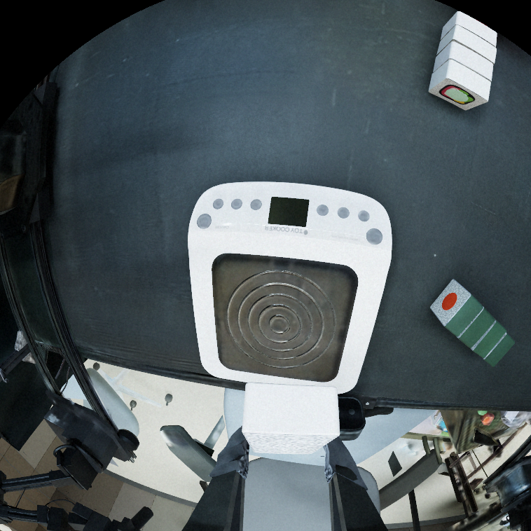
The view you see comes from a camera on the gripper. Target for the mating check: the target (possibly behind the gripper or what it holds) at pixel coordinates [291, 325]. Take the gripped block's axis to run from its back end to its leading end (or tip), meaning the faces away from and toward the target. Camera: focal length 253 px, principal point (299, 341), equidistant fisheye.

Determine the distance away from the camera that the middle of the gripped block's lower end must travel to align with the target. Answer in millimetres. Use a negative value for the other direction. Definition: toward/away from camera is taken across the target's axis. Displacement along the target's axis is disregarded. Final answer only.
+3
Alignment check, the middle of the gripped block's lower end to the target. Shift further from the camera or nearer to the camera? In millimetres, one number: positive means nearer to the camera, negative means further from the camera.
-3
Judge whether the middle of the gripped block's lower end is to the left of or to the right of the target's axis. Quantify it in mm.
Right, 7 mm
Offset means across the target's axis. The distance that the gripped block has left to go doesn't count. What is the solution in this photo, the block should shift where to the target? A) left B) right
A
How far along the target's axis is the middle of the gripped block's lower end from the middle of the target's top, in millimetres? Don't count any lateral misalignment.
90 mm
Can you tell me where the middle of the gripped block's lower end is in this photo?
(286, 407)
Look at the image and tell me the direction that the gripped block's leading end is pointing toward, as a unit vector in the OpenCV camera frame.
[0.00, -0.86, 0.52]
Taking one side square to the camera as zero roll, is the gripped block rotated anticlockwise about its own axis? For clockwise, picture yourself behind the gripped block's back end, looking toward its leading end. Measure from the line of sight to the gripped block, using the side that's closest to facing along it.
No
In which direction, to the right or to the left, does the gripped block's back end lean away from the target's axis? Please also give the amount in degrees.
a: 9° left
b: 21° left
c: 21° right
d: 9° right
d
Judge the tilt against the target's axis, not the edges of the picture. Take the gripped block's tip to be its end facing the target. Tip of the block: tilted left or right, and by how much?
Left by 9°
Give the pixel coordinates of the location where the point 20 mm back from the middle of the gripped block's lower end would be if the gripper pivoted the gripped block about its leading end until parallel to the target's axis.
(281, 438)
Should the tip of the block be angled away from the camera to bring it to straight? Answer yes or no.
yes
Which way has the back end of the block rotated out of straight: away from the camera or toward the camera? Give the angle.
Away from the camera, 25°
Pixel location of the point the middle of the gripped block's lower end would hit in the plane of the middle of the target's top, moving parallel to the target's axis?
(300, 323)
